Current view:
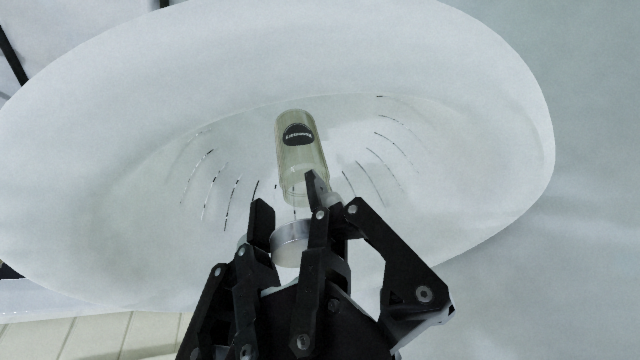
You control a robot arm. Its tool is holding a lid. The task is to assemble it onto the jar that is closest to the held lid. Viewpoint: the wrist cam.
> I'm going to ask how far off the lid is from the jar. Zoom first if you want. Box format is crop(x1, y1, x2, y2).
crop(230, 140, 350, 260)
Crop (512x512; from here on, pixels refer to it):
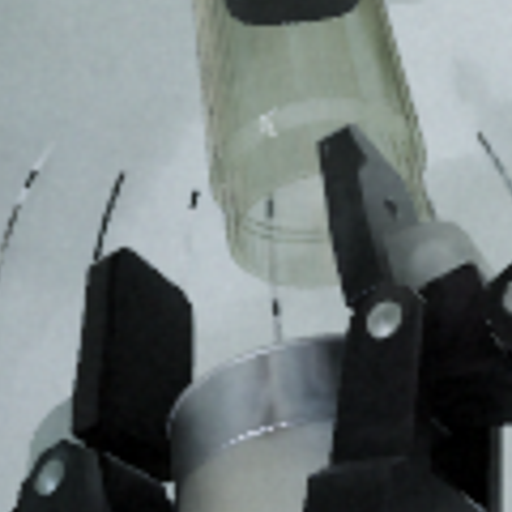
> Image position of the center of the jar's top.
[331, 232]
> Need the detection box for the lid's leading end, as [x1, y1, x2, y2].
[168, 331, 440, 473]
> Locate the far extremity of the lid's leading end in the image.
[320, 467]
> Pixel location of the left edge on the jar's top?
[227, 250]
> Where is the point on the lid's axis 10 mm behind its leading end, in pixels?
[316, 466]
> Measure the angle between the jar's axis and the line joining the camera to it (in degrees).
55°
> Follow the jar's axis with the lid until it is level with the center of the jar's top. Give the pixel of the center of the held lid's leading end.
[283, 240]
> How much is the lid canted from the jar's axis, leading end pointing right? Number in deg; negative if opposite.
-1
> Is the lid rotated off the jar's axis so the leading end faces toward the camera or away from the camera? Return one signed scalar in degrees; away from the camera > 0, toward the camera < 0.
4
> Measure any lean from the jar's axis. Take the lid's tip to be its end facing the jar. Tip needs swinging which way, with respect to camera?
Toward the camera.
